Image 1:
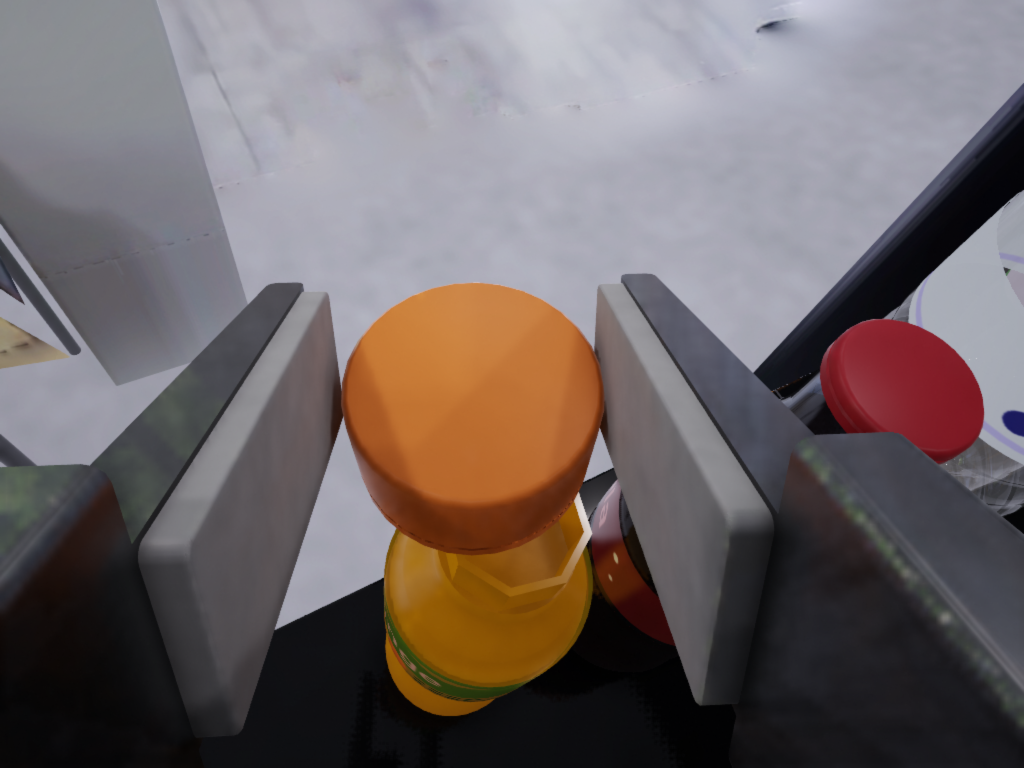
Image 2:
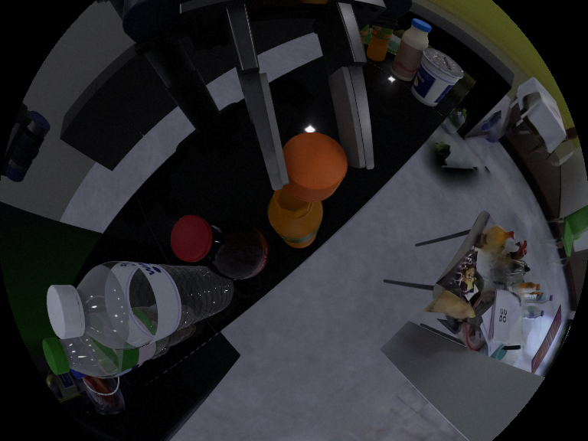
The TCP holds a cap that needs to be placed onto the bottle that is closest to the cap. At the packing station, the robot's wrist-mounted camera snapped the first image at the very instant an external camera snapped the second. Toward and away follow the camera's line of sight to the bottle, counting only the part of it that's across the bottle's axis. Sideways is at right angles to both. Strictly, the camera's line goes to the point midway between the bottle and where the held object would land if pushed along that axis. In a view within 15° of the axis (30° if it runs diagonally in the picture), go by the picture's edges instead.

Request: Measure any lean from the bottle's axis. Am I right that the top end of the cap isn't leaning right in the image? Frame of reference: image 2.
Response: No
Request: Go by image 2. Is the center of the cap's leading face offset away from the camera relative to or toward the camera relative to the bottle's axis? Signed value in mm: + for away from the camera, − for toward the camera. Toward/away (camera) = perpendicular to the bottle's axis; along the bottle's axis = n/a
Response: 0.6
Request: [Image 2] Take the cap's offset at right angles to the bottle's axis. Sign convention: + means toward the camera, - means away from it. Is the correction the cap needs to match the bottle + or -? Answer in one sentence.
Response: The correction is +.
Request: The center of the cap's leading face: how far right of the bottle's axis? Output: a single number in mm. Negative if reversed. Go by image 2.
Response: 11.5
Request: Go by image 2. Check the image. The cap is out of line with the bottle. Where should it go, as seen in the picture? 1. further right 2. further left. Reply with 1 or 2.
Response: 2
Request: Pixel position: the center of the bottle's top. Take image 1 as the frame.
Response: (519, 520)
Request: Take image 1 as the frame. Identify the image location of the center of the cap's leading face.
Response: (474, 444)
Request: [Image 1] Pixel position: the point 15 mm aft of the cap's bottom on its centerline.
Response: (474, 391)
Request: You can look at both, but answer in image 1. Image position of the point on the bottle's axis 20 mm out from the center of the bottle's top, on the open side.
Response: (540, 481)
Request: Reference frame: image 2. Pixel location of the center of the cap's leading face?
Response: (310, 174)
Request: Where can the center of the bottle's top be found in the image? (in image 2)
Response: (292, 194)
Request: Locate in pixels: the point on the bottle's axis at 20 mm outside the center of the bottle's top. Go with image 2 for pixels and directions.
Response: (290, 183)
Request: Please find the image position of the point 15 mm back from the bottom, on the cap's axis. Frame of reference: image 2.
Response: (314, 160)
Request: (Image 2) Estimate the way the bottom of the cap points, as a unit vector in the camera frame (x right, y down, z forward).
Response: [-0.06, 0.22, 0.97]
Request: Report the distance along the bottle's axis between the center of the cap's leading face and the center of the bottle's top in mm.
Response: 29.2 mm
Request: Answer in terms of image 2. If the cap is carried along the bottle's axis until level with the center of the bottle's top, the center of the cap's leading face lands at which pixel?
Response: (309, 192)
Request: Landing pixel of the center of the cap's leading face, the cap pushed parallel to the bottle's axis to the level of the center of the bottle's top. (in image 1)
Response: (456, 510)
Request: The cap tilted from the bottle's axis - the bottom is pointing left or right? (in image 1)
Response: right
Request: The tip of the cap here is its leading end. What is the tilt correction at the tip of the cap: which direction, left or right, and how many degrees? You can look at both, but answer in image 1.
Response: Left, 6.7°
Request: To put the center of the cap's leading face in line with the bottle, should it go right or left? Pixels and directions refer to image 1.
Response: right
